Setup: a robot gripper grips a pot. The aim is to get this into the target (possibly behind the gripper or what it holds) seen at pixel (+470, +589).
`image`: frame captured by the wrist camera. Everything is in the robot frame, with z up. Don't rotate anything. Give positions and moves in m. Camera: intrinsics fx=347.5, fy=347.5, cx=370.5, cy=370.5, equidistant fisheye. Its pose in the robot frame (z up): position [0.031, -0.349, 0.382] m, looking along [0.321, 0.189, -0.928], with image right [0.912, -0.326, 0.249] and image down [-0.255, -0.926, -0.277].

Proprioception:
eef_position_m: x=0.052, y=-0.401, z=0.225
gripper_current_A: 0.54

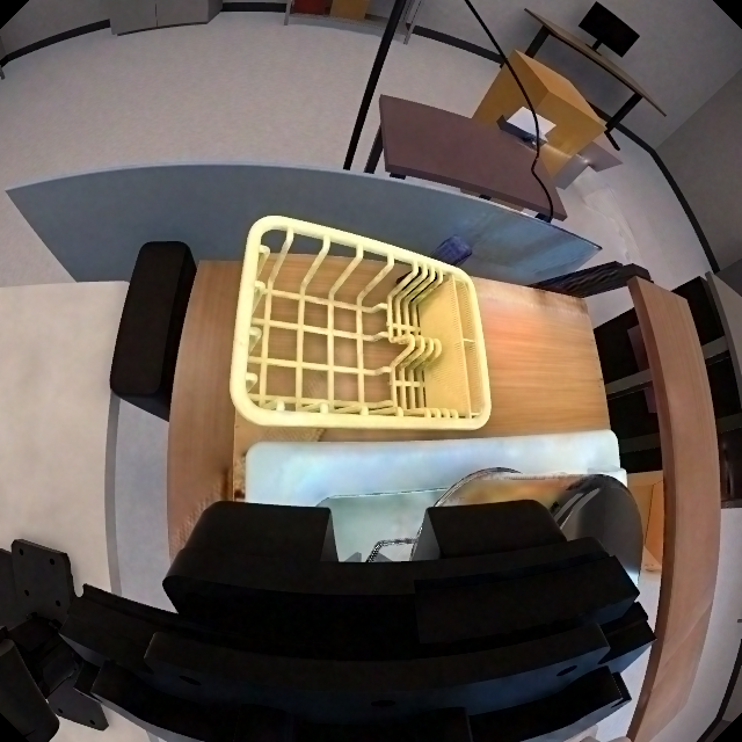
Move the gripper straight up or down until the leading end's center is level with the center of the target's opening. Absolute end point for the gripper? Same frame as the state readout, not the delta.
x=0.052, y=-0.401, z=0.208
